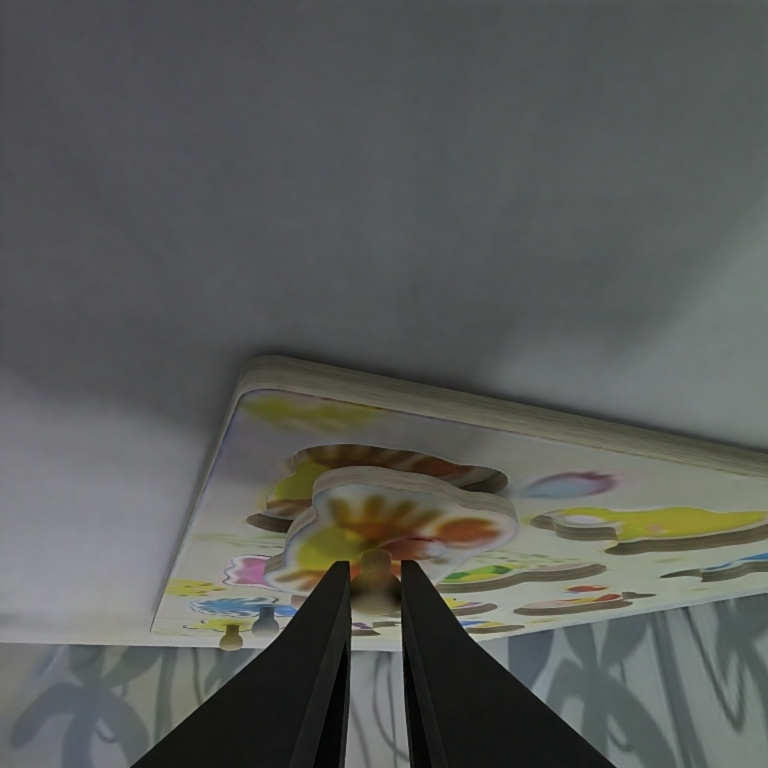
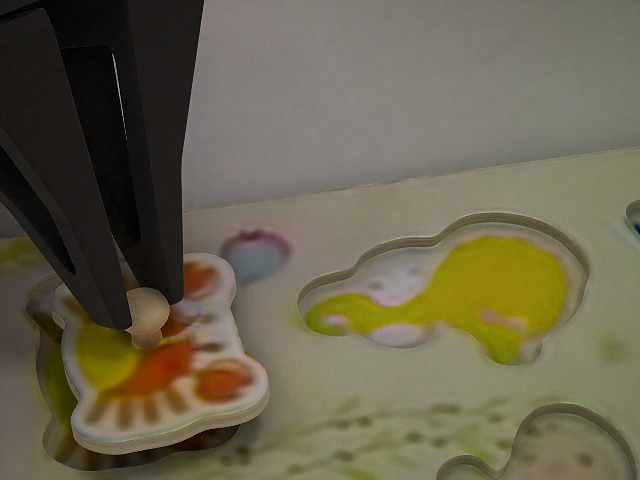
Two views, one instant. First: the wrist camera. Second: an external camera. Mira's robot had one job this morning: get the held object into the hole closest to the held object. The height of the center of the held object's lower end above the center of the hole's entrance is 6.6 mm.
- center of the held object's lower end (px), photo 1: [382, 542]
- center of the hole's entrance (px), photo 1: [367, 504]
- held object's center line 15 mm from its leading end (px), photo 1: [381, 611]
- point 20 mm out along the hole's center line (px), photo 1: [366, 601]
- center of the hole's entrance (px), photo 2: [131, 358]
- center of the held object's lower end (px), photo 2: [157, 352]
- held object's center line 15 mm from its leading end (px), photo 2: [149, 302]
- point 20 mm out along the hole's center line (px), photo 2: [128, 301]
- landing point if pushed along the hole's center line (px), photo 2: [158, 371]
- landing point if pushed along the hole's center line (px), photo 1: [381, 513]
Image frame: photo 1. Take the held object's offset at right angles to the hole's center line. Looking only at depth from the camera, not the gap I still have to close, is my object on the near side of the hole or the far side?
It's on the far side.
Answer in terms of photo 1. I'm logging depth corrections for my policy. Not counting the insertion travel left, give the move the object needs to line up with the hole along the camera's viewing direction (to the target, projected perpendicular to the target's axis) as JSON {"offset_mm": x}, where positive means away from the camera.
{"offset_mm": -6.5}
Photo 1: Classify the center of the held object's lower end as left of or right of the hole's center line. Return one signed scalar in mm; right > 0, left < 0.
3.2
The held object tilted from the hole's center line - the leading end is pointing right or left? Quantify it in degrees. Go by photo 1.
right, 1°
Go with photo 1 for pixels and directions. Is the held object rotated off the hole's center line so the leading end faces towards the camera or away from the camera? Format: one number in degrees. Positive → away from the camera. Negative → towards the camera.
11
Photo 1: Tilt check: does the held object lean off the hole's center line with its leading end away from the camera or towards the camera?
away
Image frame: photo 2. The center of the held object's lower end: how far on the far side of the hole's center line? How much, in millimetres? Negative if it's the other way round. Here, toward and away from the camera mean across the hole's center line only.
-4.1
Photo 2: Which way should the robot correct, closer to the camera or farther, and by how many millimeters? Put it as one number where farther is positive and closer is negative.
+4.1 mm
